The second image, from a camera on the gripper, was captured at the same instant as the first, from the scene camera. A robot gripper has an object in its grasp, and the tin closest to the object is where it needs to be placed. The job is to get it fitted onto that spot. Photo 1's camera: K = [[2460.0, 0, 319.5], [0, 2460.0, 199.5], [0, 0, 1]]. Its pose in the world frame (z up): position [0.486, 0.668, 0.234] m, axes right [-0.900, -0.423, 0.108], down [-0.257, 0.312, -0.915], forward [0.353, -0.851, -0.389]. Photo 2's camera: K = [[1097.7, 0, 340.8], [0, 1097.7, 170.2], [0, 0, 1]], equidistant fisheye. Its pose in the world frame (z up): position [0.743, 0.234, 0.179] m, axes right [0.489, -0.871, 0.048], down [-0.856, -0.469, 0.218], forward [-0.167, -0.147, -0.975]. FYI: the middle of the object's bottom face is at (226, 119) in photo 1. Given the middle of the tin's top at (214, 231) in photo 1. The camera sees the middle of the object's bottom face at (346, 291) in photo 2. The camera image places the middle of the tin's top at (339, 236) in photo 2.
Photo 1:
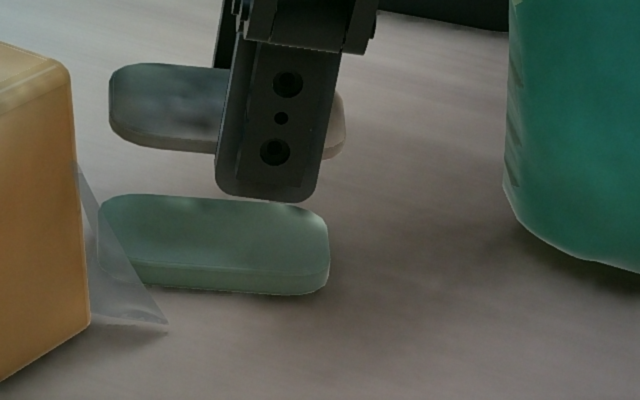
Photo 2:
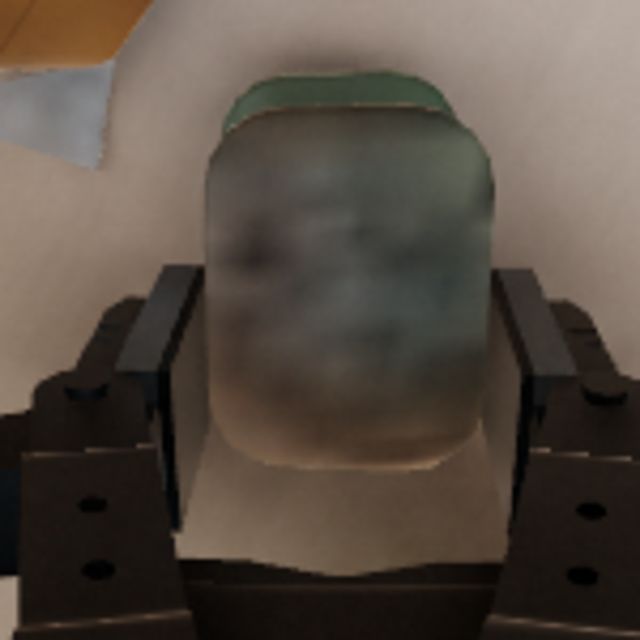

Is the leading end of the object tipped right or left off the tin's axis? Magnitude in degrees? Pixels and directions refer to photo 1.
1.0° left
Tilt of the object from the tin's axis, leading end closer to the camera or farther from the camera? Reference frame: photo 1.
Farther
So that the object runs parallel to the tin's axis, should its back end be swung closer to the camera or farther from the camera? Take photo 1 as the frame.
Farther
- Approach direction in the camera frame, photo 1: [-0.11, 0.91, 0.39]
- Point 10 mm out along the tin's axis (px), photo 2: (342, 253)
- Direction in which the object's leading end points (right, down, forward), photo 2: [0.02, -0.23, 0.97]
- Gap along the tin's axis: 28 mm
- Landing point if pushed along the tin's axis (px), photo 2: (337, 236)
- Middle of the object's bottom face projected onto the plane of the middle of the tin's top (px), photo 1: (214, 231)
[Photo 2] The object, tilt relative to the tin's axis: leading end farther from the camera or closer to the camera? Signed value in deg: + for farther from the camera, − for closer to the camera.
-0.1
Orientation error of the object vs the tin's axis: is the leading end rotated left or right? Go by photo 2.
Right
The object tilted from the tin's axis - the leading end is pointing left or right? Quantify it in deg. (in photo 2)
3.7° right
